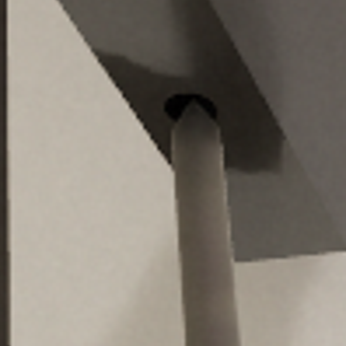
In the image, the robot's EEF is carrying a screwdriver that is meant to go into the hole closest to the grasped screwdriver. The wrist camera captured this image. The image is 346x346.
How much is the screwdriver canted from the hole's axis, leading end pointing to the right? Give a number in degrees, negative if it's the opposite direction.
-8
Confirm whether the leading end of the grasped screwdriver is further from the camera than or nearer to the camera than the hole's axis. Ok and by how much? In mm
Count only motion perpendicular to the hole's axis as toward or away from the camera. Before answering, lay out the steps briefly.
Leading end at (192, 97), hole at (191, 110)
Gap along the axis ≈ 0.7 mm
Pushed straight in, it lands at (193, 92)
Its miss has a component of 17.4 px nearer to the camera
Scale that way ≈ 5.35 px/mm
Offset = 17.4 / 5.35 = 3.3 mm
Answer: Nearer, 3.3 mm
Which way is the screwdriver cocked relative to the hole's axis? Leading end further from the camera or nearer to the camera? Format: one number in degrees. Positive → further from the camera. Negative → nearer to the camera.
18
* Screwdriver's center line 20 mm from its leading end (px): (201, 212)
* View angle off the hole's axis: 54°
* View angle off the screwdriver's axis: 36°
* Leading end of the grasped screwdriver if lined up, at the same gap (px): (190, 114)
